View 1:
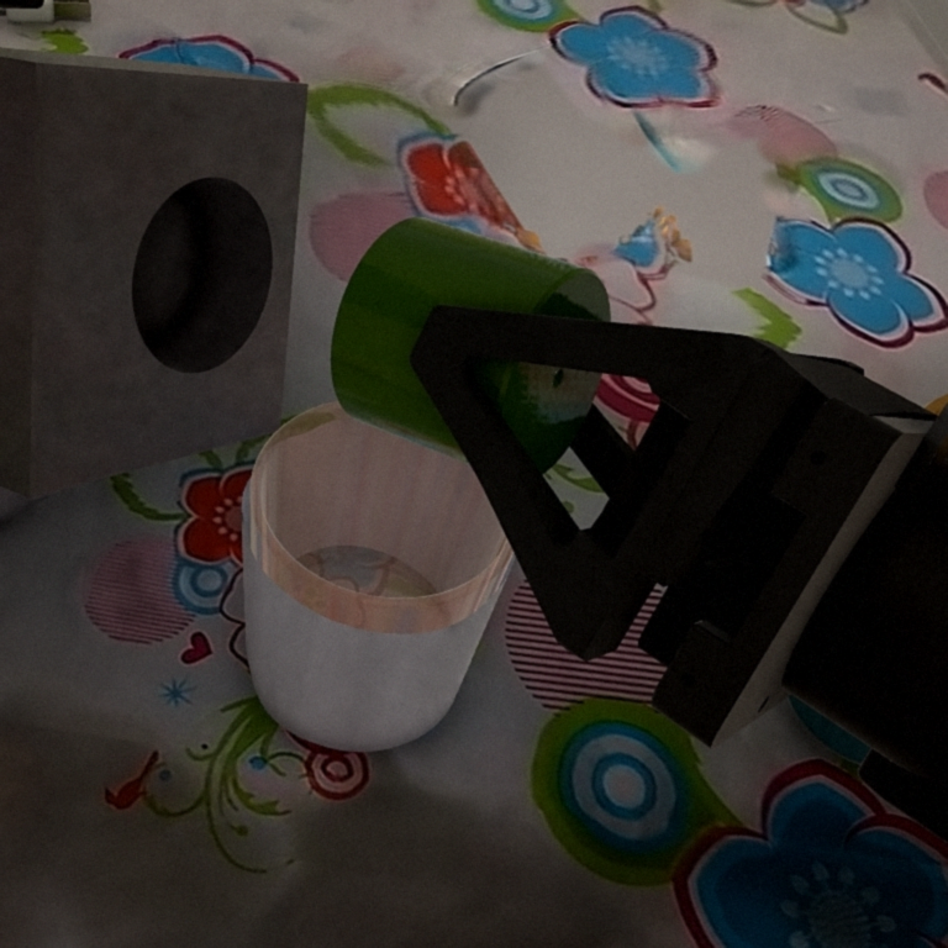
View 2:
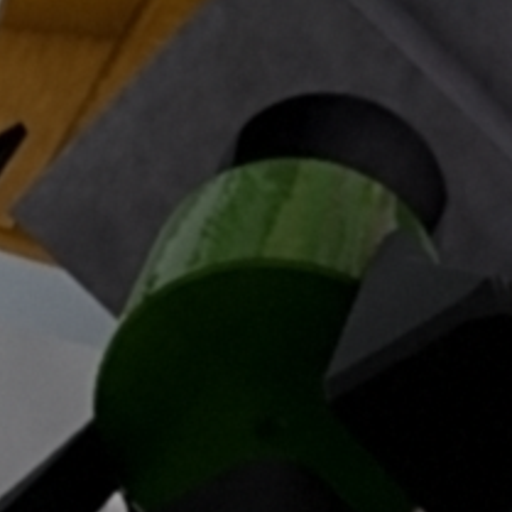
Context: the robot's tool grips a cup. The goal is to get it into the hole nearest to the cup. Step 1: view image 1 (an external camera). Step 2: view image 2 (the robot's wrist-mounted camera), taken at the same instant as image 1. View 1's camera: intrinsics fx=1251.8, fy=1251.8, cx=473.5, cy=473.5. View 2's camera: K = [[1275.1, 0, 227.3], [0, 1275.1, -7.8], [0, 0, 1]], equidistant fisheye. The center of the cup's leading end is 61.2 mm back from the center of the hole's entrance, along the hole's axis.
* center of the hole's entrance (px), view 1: (206, 277)
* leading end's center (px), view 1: (397, 322)
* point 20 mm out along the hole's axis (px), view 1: (263, 292)
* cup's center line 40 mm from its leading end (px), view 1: (537, 371)
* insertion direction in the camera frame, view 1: [-0.84, -0.27, 0.47]
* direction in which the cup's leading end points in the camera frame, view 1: [-0.84, -0.34, 0.43]
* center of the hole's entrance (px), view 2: (328, 208)
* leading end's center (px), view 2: (293, 300)
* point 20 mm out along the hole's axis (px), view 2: (317, 237)
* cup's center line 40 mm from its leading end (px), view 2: (273, 408)
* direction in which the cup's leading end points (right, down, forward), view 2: [0.12, -0.17, 0.98]
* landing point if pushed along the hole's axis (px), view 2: (332, 199)
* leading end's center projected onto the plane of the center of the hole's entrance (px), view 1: (212, 273)
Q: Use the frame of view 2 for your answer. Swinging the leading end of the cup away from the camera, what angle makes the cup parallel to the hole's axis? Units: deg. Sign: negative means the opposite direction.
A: 1
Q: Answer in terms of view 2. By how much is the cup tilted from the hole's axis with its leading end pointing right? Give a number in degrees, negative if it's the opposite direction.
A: -4
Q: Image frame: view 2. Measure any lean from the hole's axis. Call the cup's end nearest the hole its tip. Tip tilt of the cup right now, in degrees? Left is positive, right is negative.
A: +4°
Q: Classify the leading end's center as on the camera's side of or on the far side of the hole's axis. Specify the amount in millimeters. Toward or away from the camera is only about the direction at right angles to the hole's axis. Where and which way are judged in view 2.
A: camera's side, 2 mm
